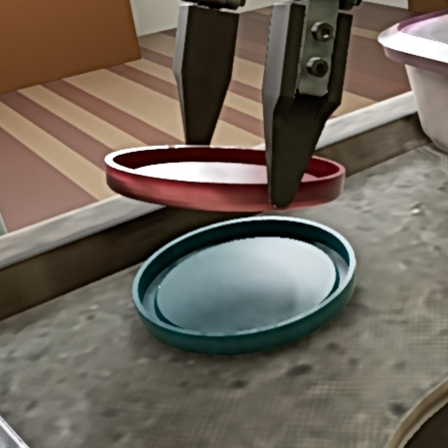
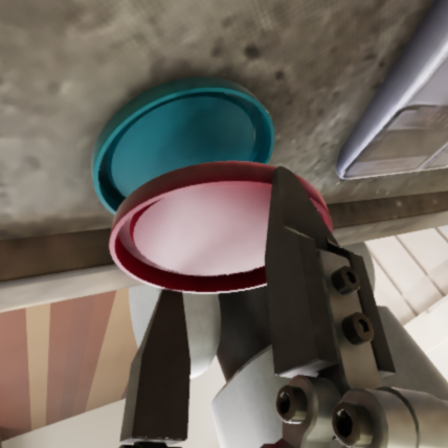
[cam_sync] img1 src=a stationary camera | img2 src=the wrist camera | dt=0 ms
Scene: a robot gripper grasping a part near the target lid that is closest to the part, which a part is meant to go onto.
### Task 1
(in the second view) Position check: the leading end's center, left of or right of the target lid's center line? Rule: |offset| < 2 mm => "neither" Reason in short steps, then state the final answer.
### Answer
Leading end at [221, 229], target lid at [191, 167]
Gap along the axis ≈ 33.5 mm
Pushed straight on, it lands at [193, 169]
Its miss has a component of 1.0 px right
Scale that way ≈ 2.29 px/mm
Offset = 1.0 / 2.29 = 0.4 mm
Final answer: neither

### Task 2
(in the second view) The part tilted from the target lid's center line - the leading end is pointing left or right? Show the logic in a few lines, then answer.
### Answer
Leading end at [221, 229]
10 mm back along its center line: [223, 252]
If it were straight, that would be at [231, 250]
The difference has a component of 8.1 px left
At about 2.71 px/mm, that's 8.1 / 2.71 = 3.0 mm
Its back end leans asin(3.0 / 10) = 17° that way, so its leading end points right
Final answer: Right

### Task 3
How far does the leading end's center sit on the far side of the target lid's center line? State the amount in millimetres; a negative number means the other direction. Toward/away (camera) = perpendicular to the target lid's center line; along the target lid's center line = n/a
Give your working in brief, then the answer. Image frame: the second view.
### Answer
The second view: leading end at [221, 229], target lid at [191, 167]
The first view: leading end at [227, 187], target lid at [245, 268]
Let g be the gap along the axis, d the offset away from the second view's camera, and s the offset to the right in the second view
s ≈ 0.4 mm
In the second view it looks 26.5 mm out along the axis: 0.76 g + 0.65 d = 26.5
In the first view it looks -1.6 mm across the axis (right is positive): -0.87 d - 0.49 s = -1.6
Solving: g = 33.5 mm, d = 1.6 mm
Final answer: 1.6
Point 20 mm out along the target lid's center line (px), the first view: [237, 220]
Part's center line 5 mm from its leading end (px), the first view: [228, 173]
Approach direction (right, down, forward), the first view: [0.07, 0.90, 0.42]
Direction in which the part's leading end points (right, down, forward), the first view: [-0.07, 0.98, 0.16]
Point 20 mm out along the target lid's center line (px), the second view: [207, 201]
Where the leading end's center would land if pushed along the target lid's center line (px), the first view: [240, 268]

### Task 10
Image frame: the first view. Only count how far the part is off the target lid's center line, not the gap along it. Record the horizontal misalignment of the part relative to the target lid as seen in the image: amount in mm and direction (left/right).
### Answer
1.6 mm left

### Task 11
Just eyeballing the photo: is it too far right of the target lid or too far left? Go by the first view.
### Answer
It's too far left.
